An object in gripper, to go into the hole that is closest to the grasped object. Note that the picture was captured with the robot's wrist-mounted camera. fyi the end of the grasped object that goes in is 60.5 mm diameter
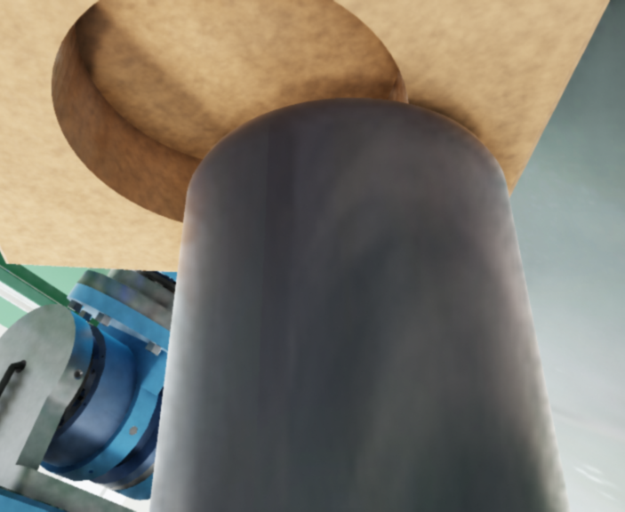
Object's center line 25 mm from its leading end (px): [349, 313]
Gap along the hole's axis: 2.7 mm

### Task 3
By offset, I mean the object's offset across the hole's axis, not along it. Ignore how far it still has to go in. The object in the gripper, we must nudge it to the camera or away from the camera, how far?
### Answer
To the camera, 14.8 mm.

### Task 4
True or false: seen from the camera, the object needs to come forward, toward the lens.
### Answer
True
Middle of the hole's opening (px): [234, 127]
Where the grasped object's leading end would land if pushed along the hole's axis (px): [345, 186]
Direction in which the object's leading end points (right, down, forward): [-0.02, -0.87, 0.50]
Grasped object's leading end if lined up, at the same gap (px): [233, 138]

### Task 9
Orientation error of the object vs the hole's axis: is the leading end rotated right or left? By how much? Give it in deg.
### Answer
1 degree left
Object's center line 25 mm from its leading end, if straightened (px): [349, 307]

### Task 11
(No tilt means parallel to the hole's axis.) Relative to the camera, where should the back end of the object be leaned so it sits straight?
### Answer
Toward the camera

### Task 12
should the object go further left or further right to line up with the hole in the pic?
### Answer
further left

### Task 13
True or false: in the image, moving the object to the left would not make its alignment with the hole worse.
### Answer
True
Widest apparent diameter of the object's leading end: 303 px
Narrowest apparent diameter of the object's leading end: 176 px
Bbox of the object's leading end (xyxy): [194, 91, 497, 268]
